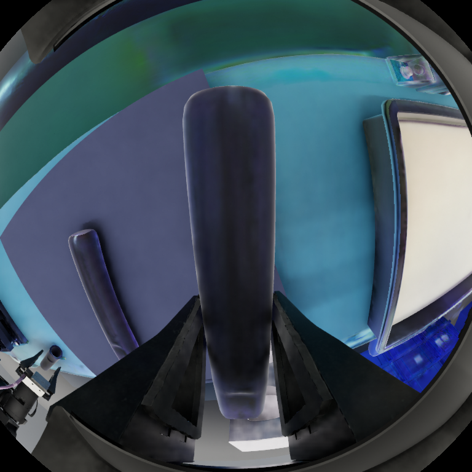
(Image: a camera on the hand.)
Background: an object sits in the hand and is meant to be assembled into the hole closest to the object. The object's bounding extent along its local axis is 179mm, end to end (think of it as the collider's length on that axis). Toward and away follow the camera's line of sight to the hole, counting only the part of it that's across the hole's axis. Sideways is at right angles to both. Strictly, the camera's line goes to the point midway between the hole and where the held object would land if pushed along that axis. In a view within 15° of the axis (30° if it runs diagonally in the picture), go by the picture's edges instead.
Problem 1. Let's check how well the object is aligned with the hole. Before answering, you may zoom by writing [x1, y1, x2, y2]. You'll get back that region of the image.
[50, 222, 300, 472]
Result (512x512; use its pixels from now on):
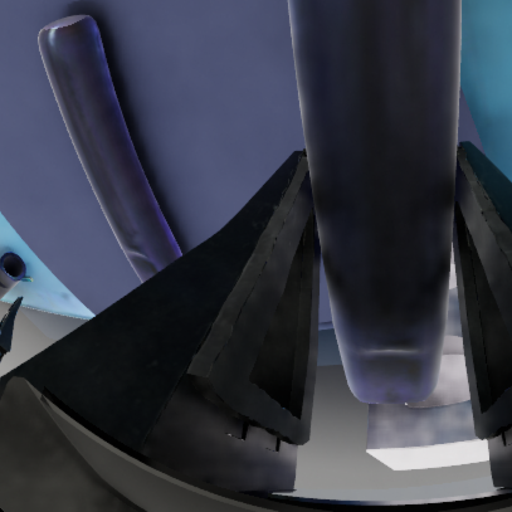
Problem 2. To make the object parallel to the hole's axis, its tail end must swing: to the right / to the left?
Left
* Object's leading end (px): [392, 372]
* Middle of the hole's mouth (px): [438, 372]
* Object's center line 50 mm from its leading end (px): [389, 298]
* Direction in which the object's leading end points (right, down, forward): [0.04, 0.95, 0.30]
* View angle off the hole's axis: 25 degrees
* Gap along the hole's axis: 7.9 mm
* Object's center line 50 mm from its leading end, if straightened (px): [349, 304]
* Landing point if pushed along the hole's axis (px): [398, 379]
